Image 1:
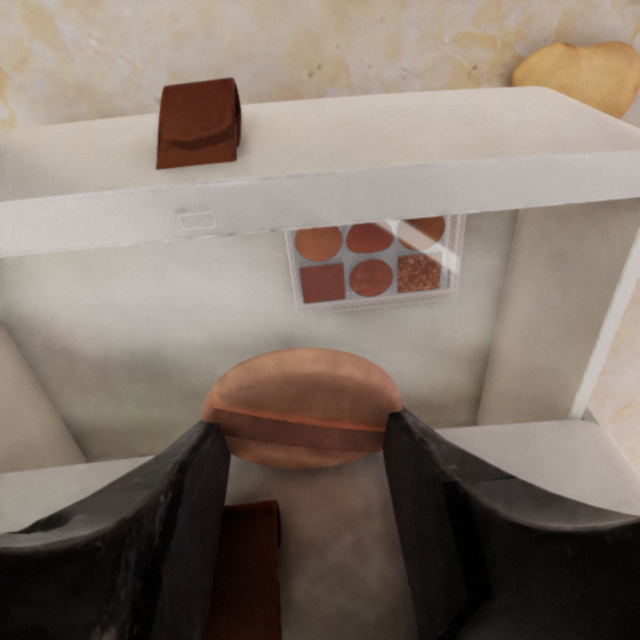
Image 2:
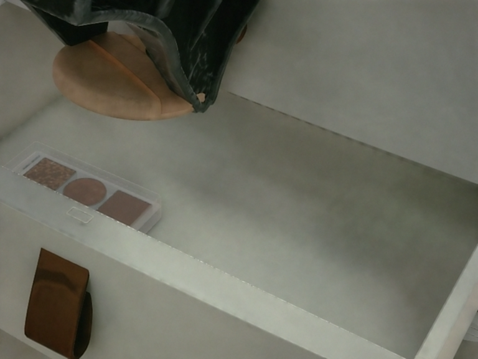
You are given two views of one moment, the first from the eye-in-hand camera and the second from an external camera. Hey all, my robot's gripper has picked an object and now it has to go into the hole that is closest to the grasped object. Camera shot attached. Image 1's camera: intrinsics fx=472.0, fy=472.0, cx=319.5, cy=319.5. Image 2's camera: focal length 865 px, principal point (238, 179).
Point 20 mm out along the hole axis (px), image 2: (162, 98)
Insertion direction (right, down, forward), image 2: [-0.05, 0.76, 0.65]
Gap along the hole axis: 11.8 mm

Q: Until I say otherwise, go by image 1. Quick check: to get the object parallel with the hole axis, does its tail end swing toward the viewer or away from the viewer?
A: Toward

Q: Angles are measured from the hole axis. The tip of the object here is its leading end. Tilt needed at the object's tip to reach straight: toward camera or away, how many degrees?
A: Away, 11°

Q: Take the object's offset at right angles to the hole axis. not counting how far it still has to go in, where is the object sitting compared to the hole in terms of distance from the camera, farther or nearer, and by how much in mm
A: farther, 5.8 mm

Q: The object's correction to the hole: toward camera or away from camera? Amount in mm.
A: Toward camera, 5.8 mm.
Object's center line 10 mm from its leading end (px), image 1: (305, 432)
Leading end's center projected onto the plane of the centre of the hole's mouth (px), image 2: (131, 111)
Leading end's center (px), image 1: (304, 402)

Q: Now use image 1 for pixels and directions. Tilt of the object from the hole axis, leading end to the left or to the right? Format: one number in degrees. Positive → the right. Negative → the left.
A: 0
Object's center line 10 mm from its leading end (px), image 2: (133, 61)
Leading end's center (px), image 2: (130, 85)
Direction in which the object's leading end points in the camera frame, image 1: [-0.05, -0.75, 0.66]
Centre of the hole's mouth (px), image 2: (162, 142)
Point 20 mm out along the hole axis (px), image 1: (227, 409)
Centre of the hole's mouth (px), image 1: (233, 360)
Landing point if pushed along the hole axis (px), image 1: (303, 375)

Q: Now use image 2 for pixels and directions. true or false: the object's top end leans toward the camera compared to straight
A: false

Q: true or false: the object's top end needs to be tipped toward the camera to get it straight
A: true
